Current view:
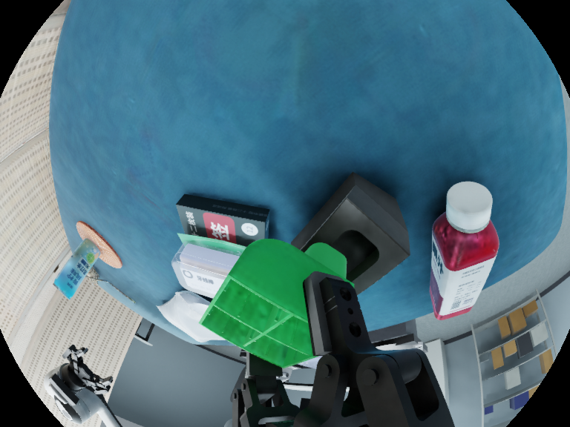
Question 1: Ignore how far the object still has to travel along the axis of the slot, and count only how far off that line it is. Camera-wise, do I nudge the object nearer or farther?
nearer
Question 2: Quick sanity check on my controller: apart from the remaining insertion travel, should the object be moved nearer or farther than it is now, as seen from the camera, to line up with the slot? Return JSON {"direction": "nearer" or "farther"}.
{"direction": "nearer"}
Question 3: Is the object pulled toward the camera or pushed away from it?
pushed
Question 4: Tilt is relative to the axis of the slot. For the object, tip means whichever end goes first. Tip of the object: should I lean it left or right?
Right.
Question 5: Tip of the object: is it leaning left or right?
Left.
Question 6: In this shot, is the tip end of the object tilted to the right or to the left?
It's tilted to the left.
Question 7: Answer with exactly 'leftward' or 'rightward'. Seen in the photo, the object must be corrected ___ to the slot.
rightward
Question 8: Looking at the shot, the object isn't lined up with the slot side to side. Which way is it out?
Left
